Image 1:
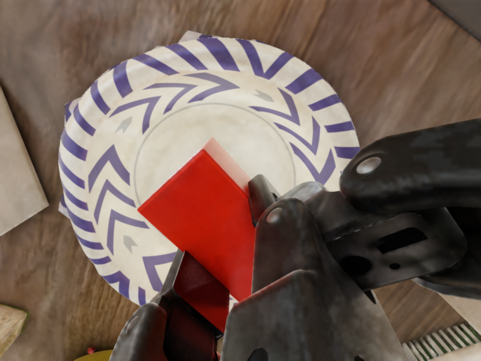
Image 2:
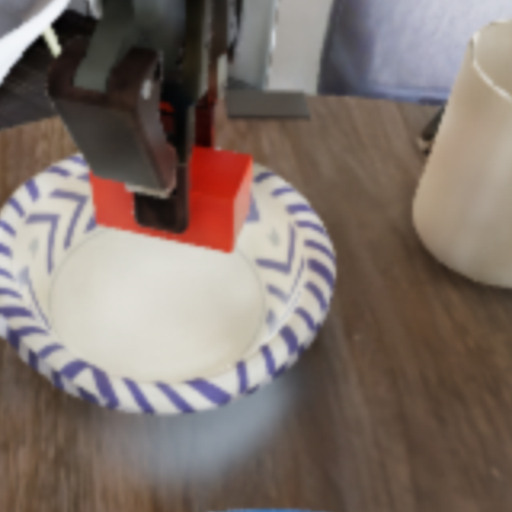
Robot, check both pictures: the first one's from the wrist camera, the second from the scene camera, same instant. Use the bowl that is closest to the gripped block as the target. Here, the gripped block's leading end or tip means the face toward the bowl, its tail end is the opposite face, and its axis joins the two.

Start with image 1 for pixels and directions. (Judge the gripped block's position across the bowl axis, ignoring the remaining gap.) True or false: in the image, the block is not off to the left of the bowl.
True
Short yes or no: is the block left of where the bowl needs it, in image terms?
No
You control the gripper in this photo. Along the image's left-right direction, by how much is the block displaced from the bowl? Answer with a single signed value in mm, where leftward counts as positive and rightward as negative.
-8.3 mm
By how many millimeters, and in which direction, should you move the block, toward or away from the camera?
6.4 mm away from the camera
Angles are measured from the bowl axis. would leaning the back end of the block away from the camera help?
yes
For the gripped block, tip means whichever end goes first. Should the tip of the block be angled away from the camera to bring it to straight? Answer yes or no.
no
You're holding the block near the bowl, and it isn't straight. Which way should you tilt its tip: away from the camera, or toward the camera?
toward
